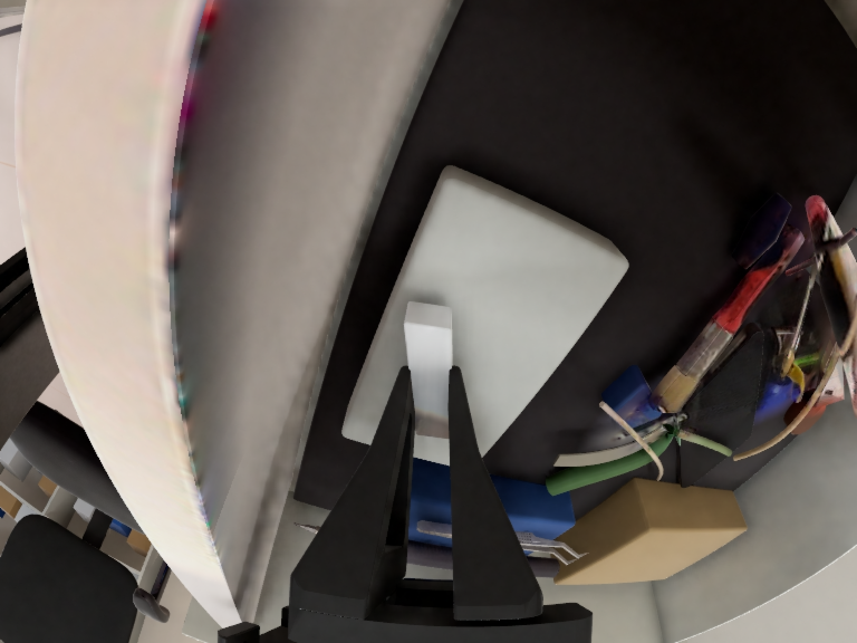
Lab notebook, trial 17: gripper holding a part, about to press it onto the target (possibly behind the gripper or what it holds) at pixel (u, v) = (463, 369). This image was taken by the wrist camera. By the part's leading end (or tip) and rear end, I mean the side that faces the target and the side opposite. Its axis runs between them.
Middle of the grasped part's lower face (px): (433, 364)
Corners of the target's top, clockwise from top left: (446, 178), (632, 266), (471, 472), (340, 437)
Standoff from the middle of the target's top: 5.1 mm
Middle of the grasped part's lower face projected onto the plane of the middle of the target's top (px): (433, 355)
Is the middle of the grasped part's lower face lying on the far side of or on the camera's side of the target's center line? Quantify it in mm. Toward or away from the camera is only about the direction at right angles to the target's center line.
Camera's side, 7.2 mm
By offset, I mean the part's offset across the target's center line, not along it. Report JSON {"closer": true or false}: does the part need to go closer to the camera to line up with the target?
{"closer": false}
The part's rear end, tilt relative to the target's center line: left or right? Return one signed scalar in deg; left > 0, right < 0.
1
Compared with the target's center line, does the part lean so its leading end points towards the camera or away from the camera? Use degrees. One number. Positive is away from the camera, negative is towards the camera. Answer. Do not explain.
1
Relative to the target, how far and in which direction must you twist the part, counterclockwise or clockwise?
Twist it 24° clockwise.
